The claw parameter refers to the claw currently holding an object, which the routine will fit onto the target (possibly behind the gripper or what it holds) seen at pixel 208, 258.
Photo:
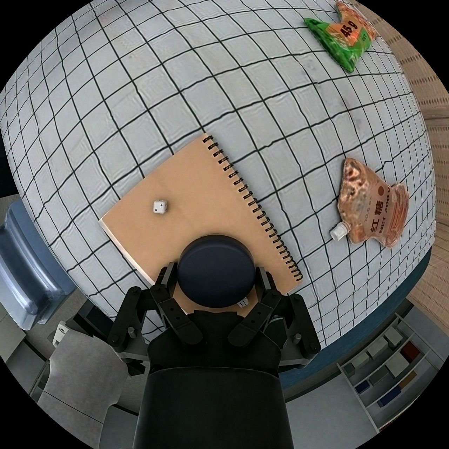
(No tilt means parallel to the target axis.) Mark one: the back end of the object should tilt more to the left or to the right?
right

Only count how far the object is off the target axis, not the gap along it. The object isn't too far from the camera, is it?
Yes, it is.

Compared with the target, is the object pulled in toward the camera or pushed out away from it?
Pushed out

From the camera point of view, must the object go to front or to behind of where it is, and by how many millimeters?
To front, 11.9 mm

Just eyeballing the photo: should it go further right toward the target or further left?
It should go further left.
